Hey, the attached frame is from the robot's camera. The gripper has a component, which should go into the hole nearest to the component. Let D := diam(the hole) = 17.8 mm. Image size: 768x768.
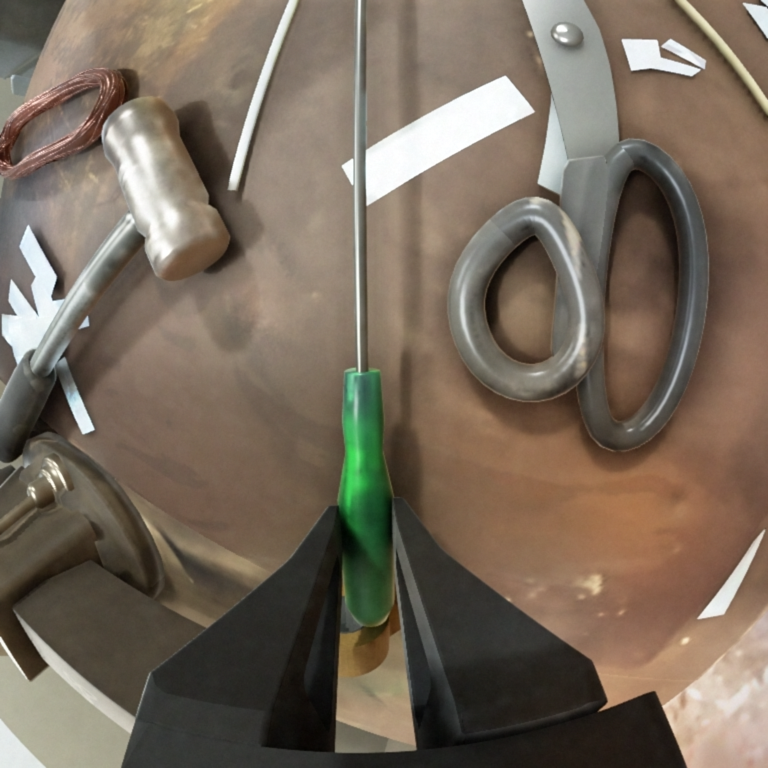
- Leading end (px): (370,615)
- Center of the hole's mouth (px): (344,614)
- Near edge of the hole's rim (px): (344,632)
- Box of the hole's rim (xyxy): [320, 597, 368, 631]
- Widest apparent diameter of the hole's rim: 48 px
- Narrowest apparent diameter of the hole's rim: 34 px
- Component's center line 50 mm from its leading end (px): (366,505)
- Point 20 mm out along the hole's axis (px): (341,576)
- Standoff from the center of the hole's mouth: 1.3 mm
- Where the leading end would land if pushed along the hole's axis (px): (370,618)
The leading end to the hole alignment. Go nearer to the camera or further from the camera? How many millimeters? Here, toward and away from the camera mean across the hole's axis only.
Further, 2.4 mm
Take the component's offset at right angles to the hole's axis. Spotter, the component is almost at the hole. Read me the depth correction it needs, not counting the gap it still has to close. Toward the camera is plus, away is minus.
-2.4 mm
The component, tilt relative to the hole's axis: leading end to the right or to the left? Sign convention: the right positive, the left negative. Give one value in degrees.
1
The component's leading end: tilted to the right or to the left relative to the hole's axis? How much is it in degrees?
Right, 1°
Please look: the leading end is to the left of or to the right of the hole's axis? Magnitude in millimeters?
Right, 9.4 mm
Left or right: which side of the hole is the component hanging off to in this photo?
right
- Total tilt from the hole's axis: 1°
